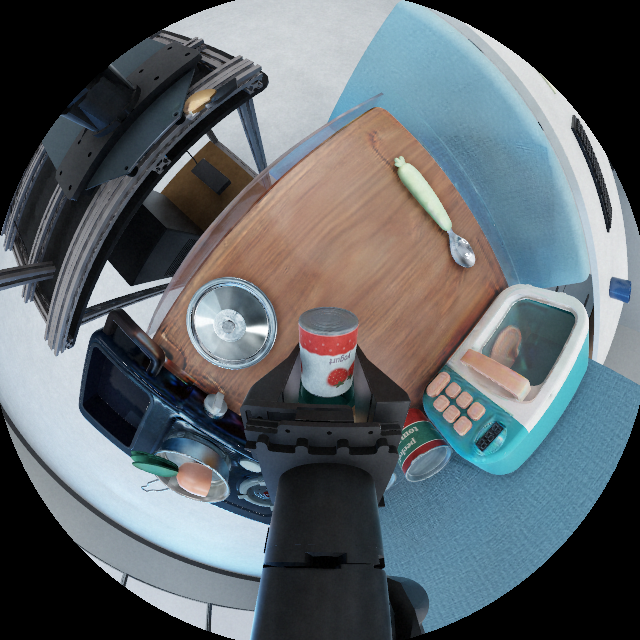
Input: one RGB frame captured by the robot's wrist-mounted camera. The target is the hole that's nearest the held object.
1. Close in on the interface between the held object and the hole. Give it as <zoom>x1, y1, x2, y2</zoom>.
<zoom>260, 300, 400, 440</zoom>
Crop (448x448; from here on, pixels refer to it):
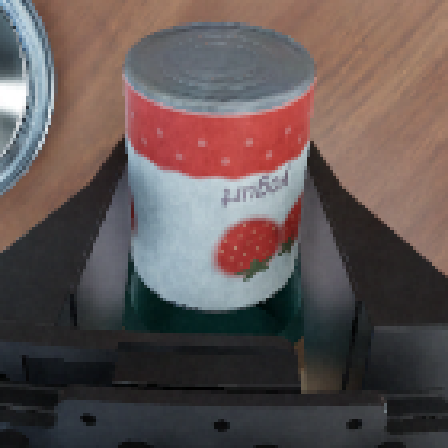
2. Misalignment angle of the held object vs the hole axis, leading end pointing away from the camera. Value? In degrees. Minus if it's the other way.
-3
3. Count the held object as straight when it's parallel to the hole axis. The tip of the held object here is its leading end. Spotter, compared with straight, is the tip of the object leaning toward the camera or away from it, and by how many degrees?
Toward the camera, 3°
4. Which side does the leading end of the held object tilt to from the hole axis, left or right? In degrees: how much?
1° left
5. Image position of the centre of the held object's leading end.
(214, 255)
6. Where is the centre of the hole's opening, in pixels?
(216, 285)
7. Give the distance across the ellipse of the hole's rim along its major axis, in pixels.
171
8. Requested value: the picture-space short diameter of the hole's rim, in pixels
125
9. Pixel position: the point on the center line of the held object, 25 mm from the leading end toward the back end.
(216, 184)
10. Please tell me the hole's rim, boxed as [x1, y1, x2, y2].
[130, 228, 301, 353]
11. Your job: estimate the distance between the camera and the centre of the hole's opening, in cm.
21.0 cm
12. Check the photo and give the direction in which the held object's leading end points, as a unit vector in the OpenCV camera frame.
[-0.01, 0.89, 0.45]
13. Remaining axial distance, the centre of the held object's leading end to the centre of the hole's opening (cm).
0.9 cm
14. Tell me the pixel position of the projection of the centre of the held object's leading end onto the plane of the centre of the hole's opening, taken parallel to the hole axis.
(214, 278)
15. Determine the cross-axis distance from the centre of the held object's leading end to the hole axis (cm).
0.3
